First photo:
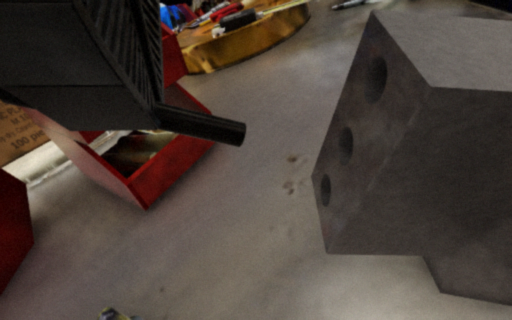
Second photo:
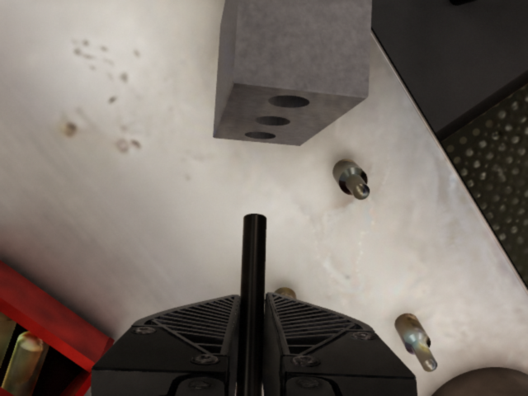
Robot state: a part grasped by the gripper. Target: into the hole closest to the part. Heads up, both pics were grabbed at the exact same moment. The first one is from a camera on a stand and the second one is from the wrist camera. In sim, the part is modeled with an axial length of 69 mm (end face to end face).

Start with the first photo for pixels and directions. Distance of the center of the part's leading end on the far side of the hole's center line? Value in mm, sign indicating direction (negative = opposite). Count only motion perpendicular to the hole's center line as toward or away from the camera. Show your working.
The first photo: leading end at (243, 135), hole at (345, 146)
The second photo: leading end at (255, 216), hole at (272, 121)
Let g be the gap along the axis, d the offset away from the first photo's camera, and s the offset downward in the first photo
s ≈ -2.0 mm
In the first photo it looks 33.1 mm out along the axis: 0.93 g + 0.37 d = 33.1
In the second photo it looks -4.2 mm across the axis (right is positive): -0.84 d + 0.54 s = -4.2
Solving: g = 34.1 mm, d = 3.7 mm
Answer: +3.7
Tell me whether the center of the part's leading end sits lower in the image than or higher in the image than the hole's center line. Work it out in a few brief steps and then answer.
Leading end at (243, 135), hole at (345, 146)
Gap along the axis ≈ 34.2 mm
Pushed straight in, it lands at (341, 140)
Its miss has a component of 6.0 px toward the top of the picture
Scale that way ≈ 2.93 px/mm
Offset = 6.0 / 2.93 = 2.0 mm
Answer: Higher
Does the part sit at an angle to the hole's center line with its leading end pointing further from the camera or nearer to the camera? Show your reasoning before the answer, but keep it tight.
If it were straight, the part would be seen about 88° from end-on
It's seen about 80° from end-on
Its back end leans 88 - 80 = 8° nearer to the camera, so its leading end points further from the camera
Answer: Further
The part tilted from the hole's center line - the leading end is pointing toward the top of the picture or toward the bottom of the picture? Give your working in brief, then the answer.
Leading end at (243, 135)
20 mm back along its center line: (183, 121)
If it were straight, that would be at (183, 132)
The difference has a component of 10.7 px toward the top of the picture
At about 3.07 px/mm, that's 10.7 / 3.07 = 3.5 mm
Its back end leans asin(3.5 / 20) = 10° that way, so its leading end points toward the bottom of the picture
Answer: Down
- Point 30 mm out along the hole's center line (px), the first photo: (256, 142)
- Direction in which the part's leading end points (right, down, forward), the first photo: [0.95, 0.20, 0.23]
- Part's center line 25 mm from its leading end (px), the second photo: (252, 288)
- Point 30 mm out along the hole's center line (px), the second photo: (267, 205)
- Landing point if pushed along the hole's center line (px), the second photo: (260, 120)
